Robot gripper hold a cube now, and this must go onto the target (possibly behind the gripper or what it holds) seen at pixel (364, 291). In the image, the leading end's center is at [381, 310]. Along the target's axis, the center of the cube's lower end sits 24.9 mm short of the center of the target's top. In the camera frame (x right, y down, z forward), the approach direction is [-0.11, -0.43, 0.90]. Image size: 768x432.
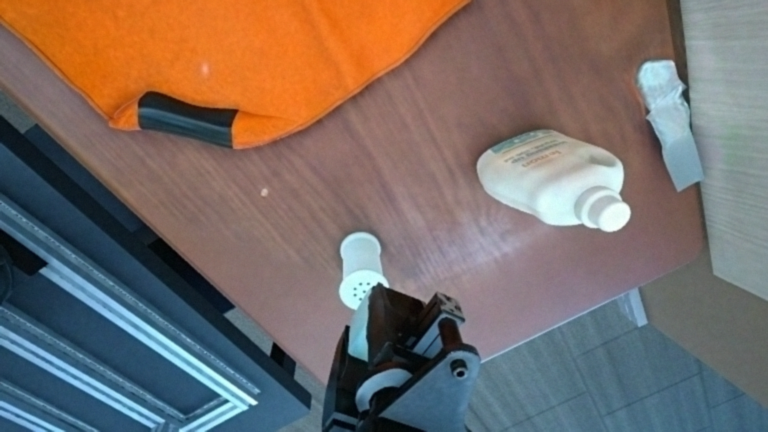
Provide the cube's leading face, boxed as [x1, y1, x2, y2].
[349, 284, 413, 334]
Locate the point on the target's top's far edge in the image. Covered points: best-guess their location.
[367, 311]
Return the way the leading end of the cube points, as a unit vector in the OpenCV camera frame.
[-0.03, -0.43, 0.90]
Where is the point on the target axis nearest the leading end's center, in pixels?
[367, 321]
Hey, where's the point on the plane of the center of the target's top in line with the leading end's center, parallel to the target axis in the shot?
[376, 282]
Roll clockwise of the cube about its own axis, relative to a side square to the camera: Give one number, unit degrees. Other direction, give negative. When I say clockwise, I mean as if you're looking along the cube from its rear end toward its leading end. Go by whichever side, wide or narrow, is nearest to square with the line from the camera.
28.4
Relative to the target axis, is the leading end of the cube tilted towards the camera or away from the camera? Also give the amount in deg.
Away, 0.5°
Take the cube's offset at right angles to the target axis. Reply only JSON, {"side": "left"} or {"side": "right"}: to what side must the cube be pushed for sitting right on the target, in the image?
{"side": "left"}
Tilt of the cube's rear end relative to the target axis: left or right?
Left
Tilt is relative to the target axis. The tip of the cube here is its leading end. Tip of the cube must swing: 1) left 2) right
1
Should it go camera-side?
No.
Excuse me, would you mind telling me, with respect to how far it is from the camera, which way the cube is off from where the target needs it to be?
Too near the camera
